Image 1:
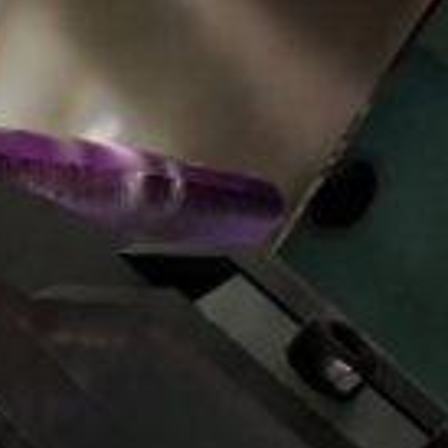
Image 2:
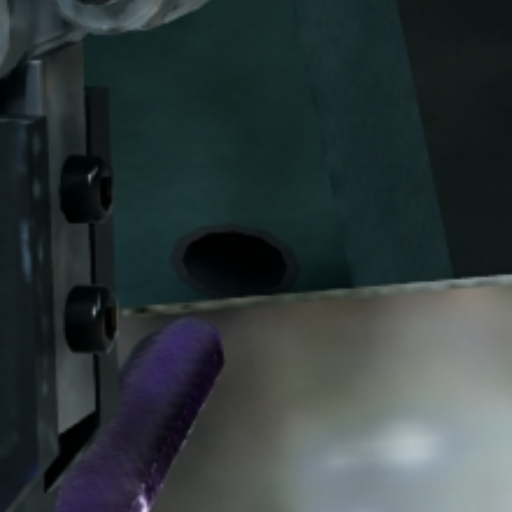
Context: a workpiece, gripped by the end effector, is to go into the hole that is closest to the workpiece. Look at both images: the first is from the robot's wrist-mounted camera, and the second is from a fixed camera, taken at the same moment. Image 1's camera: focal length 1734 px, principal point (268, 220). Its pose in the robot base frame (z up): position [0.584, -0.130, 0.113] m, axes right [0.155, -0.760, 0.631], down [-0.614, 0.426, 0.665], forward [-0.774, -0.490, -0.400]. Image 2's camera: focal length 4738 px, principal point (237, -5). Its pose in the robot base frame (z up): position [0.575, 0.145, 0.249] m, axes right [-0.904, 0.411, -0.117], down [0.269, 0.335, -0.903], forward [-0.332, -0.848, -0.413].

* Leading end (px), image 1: (273, 216)
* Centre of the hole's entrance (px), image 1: (342, 195)
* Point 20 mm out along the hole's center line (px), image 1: (250, 192)
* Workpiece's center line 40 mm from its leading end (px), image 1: (61, 193)
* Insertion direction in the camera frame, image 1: [0.53, 0.01, 0.85]
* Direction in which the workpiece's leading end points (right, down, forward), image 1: [0.46, 0.05, 0.89]
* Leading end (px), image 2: (197, 327)
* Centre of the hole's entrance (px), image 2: (234, 263)
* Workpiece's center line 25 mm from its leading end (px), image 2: (118, 458)
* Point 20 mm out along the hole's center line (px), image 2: (195, 366)
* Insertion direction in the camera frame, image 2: [0.18, -0.43, 0.88]
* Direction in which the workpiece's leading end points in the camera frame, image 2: [0.27, -0.40, 0.87]
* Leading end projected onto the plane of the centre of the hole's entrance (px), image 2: (235, 232)
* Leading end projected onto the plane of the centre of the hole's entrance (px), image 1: (359, 217)
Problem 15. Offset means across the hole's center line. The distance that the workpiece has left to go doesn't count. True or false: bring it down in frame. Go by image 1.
False
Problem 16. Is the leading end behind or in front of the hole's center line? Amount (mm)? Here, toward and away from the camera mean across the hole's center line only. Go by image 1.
In front, 2.4 mm
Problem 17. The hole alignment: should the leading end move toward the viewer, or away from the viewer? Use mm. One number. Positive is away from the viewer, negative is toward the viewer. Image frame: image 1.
2.4
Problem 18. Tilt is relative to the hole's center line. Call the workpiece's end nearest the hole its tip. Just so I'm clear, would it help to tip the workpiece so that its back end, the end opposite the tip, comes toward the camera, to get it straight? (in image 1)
No
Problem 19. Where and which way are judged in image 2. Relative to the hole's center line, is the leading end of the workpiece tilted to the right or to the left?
Right
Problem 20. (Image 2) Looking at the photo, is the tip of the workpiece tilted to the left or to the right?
To the right.
